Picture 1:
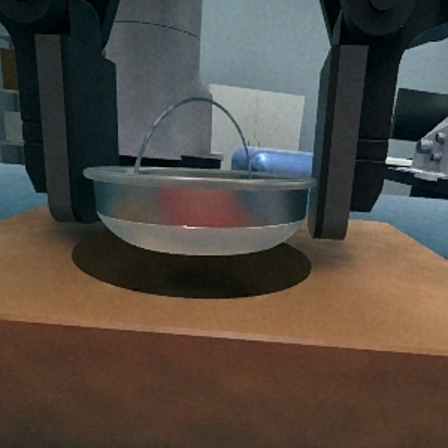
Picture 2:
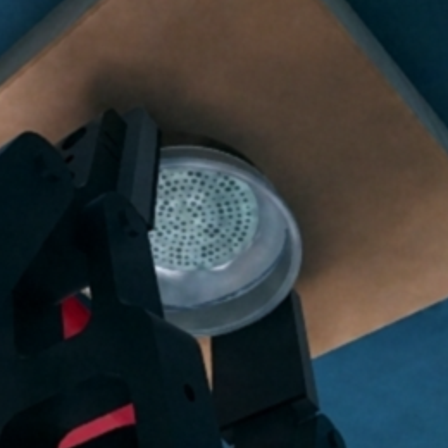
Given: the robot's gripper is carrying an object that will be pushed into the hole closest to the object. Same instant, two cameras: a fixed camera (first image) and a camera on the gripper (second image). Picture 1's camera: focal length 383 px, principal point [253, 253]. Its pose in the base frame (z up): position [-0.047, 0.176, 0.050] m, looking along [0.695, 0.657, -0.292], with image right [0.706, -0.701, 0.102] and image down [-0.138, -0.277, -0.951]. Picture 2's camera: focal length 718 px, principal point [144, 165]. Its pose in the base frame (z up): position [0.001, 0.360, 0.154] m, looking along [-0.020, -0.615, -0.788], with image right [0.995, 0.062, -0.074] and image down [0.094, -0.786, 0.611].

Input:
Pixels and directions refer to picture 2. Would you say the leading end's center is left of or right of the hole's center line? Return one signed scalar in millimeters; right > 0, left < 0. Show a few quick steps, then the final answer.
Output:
Leading end at [186, 216], hole at [169, 217]
Gap along the axis ≈ 2.0 mm
Pushed straight in, it lands at [186, 210]
Its miss has a component of 16.8 px right
Scale that way ≈ 4.12 px/mm
Offset = 16.8 / 4.12 = 4.1 mm
So: 4.1

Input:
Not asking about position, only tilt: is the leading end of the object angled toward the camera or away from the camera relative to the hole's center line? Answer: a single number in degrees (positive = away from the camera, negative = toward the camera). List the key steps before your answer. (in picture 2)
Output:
Leading end at [186, 216]
30 mm back along its center line: [183, 304]
If it were straight, that would be at [181, 312]
The difference has a component of 7.6 px toward the camera
At about 3.25 px/mm, that's 7.6 / 3.25 = 2.3 mm
Its tail end leans asin(2.3 / 30) = 4° that way, so its leading end points away from the camera
So: 4

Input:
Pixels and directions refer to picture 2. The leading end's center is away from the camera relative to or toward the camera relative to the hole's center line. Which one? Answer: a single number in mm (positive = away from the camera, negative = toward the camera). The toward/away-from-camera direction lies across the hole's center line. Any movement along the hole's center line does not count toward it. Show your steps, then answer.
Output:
Picture 2: leading end at [186, 216], hole at [169, 217]
Picture 1: leading end at [204, 237], hole at [197, 251]
Let g be the gap along the axis, d the offset away from picture 2's camera, and s the offset to the right in picture 2
s ≈ 4.1 mm
In picture 2 it looks -0.7 mm out along the axis: 0.67 g + 0.74 d - 0.01 s = -0.7
In picture 1 it looks 3.3 mm out along the axis: 0.95 g - 0.23 d + 0.19 s = 3.3
Solving: g = 2.0 mm, d = -2.7 mm
So: -2.7

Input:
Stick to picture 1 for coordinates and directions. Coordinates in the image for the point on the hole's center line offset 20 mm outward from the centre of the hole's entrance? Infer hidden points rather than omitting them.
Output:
[203, 162]

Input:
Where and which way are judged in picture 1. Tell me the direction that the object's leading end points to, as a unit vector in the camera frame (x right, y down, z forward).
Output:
[-0.05, 0.97, 0.24]

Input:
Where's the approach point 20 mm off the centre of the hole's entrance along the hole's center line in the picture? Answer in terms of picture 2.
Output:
[164, 278]

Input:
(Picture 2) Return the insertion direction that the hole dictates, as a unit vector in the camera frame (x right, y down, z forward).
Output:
[0.07, -0.61, 0.79]

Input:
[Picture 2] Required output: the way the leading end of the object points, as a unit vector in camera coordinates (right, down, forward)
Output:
[0.07, -0.55, 0.83]

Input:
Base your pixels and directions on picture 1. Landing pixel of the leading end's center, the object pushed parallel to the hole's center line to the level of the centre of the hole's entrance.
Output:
[203, 245]

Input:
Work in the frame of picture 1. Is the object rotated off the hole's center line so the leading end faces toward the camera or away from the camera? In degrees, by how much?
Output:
4° toward

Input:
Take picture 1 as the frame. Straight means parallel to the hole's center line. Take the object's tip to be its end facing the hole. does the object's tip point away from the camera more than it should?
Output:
no
